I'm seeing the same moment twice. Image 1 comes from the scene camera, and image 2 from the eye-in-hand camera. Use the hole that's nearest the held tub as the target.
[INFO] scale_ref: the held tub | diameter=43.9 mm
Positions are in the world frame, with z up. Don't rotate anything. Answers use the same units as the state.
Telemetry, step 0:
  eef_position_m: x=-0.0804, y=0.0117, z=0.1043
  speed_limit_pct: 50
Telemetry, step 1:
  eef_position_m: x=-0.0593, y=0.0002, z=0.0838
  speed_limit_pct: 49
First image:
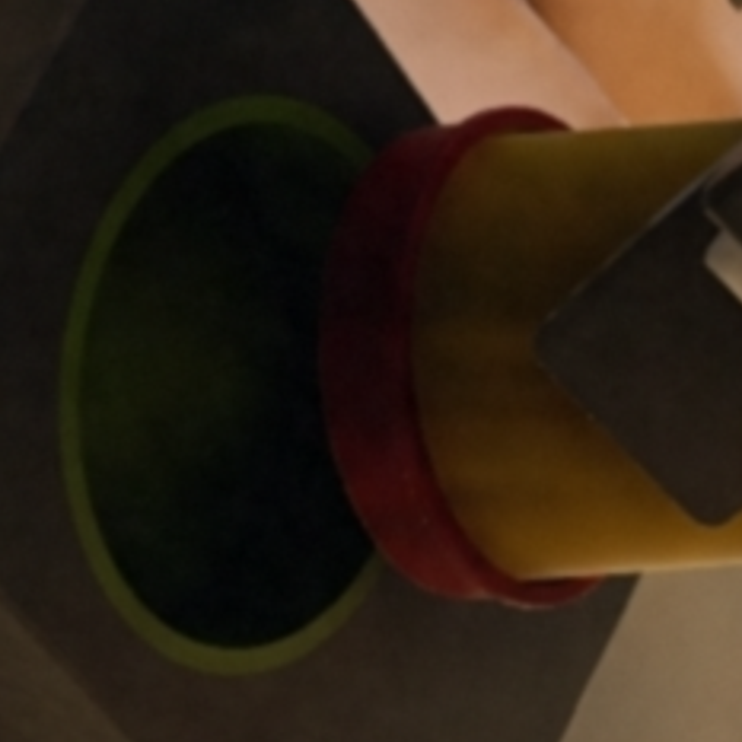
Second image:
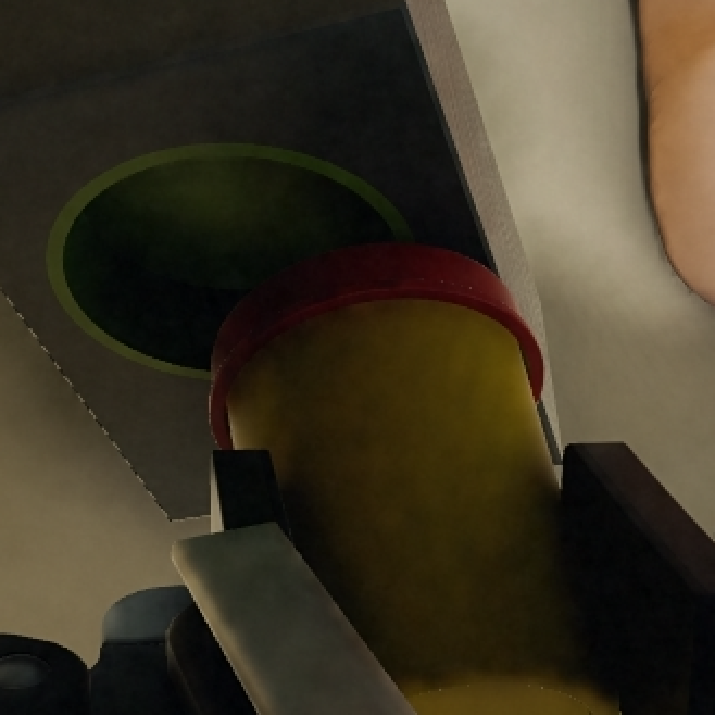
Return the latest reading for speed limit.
49%
